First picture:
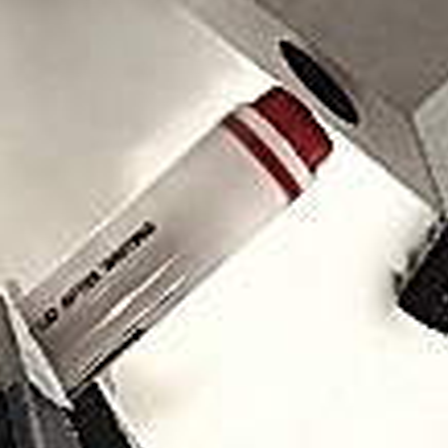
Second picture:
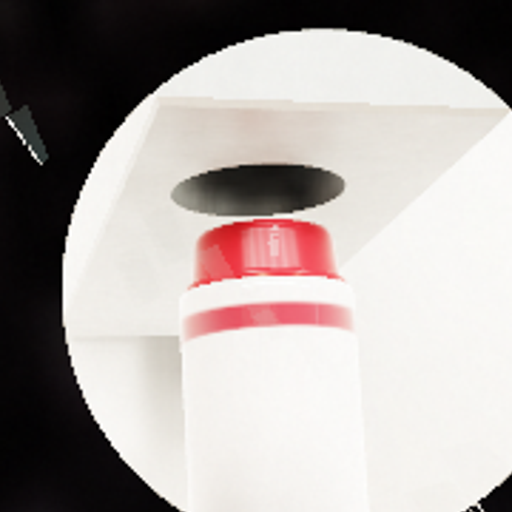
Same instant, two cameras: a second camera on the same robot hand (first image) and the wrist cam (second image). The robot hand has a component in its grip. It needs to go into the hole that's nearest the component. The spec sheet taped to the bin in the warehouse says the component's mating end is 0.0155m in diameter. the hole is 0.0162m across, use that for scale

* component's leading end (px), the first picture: (307, 117)
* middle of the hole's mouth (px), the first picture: (318, 83)
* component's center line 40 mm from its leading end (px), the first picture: (91, 310)
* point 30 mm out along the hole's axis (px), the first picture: (163, 227)
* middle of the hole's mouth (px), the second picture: (258, 191)
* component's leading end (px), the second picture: (263, 233)
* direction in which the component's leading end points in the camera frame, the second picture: [-0.07, -0.98, 0.20]
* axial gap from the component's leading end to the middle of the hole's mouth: 5 mm
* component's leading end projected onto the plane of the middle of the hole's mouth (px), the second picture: (260, 180)
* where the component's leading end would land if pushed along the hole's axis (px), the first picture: (333, 93)
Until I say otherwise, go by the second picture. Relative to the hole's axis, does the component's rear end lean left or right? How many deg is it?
0 degrees
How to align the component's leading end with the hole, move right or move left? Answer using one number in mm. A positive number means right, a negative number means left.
0
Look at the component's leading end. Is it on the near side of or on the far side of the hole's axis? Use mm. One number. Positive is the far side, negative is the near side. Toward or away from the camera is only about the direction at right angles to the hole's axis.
-3
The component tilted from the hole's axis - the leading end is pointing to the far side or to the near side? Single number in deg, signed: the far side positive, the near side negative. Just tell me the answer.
-1
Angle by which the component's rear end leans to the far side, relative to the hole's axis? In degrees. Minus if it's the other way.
1
